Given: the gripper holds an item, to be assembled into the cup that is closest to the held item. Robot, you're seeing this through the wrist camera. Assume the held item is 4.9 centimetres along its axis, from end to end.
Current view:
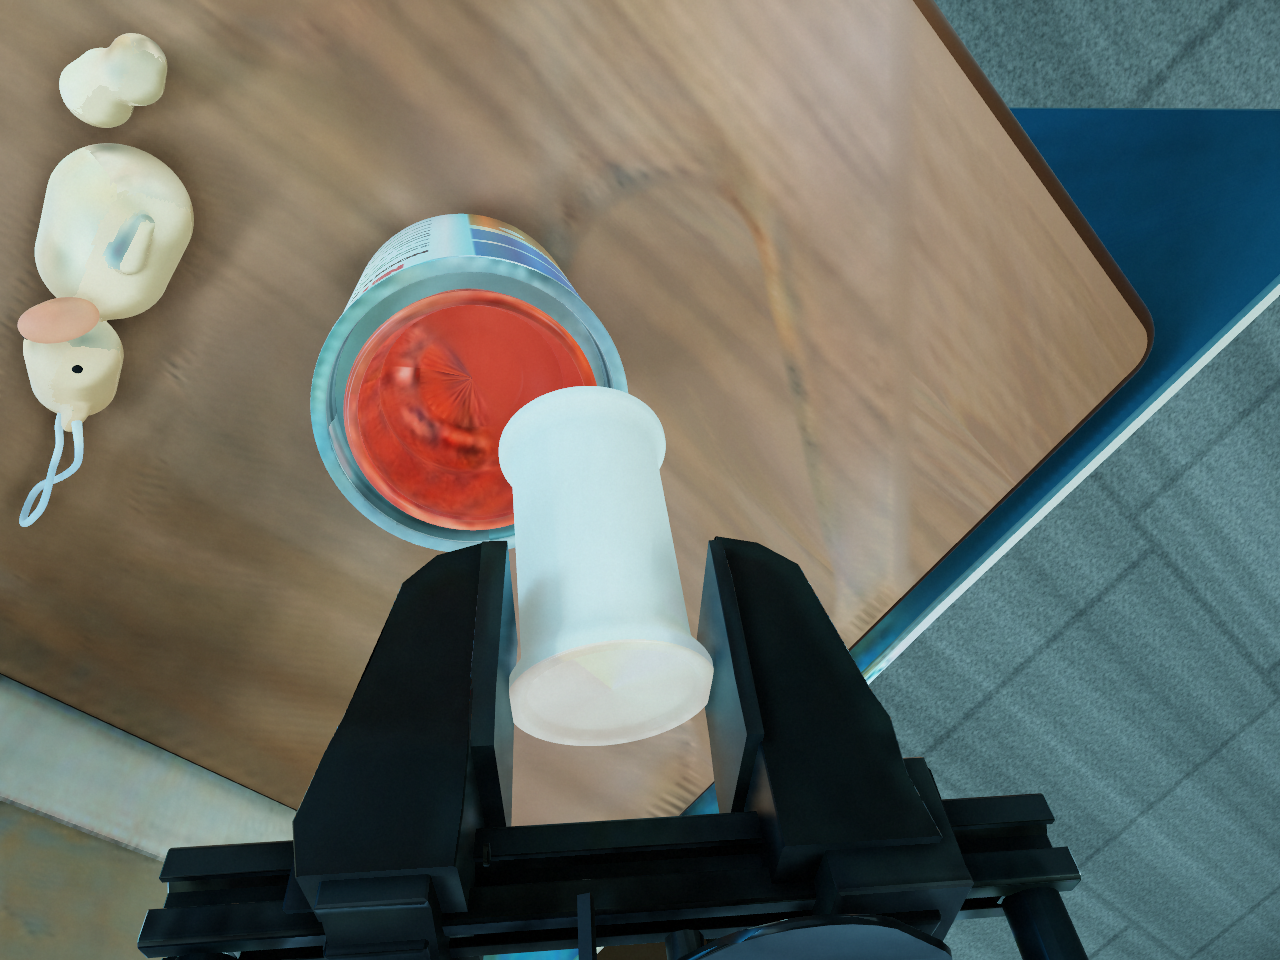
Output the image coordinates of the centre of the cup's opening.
(476, 419)

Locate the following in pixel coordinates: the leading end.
(582, 446)

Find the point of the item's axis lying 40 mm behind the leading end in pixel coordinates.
(606, 642)

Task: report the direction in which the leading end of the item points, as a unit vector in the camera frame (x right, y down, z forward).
[-0.13, -0.74, 0.67]

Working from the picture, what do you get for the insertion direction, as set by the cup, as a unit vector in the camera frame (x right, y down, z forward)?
[-0.21, -0.40, 0.89]

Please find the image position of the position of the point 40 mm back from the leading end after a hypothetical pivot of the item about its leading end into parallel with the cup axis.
(625, 555)

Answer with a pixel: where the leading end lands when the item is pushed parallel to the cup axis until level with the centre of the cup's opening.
(571, 418)

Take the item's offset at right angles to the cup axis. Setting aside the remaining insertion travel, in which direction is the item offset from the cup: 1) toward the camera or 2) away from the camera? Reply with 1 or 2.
2

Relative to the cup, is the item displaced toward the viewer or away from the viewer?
Away from the viewer

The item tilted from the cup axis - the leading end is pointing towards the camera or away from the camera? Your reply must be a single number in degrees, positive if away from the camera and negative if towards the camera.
-23

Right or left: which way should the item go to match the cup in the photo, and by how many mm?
Left, 17.5 mm

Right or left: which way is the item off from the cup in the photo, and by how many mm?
Right, 17.5 mm

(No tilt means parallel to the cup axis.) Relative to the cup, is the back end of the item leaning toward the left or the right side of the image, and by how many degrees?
Toward the left side, 7 degrees

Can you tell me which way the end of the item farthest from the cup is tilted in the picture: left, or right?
Left
